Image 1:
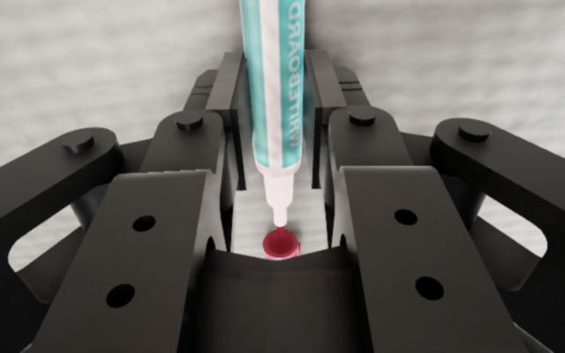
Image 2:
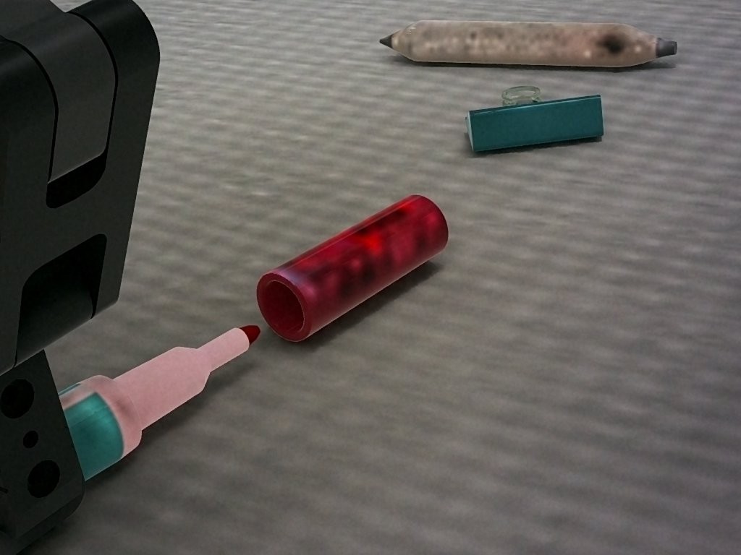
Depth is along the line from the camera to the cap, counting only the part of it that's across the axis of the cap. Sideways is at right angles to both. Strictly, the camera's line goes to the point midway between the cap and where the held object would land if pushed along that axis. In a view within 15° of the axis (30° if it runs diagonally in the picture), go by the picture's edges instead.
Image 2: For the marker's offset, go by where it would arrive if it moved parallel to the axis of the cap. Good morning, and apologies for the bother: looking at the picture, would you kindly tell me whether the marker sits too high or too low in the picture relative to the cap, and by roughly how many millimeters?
Too low, by 1 mm
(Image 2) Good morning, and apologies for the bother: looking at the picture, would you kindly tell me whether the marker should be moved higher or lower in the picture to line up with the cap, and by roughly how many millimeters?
Higher, by 1 mm
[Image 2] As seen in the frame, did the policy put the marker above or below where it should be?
Below
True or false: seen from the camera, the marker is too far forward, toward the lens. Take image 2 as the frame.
False
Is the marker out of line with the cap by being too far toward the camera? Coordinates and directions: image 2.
No
